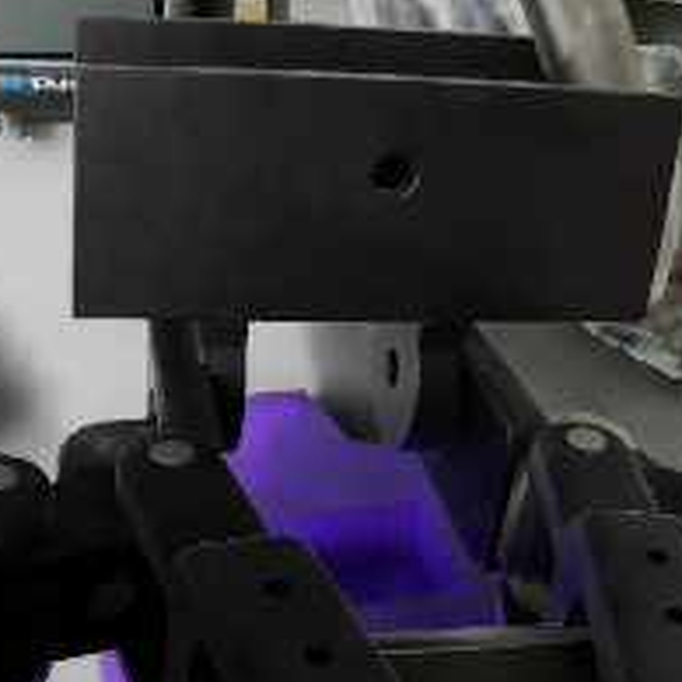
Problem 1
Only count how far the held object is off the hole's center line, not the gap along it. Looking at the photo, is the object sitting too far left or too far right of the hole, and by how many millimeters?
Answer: Too far left, 2 mm
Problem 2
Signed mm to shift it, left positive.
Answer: -2 mm
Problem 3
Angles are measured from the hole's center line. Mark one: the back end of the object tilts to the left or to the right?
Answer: right
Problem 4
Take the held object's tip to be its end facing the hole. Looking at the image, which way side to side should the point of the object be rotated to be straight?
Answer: Right
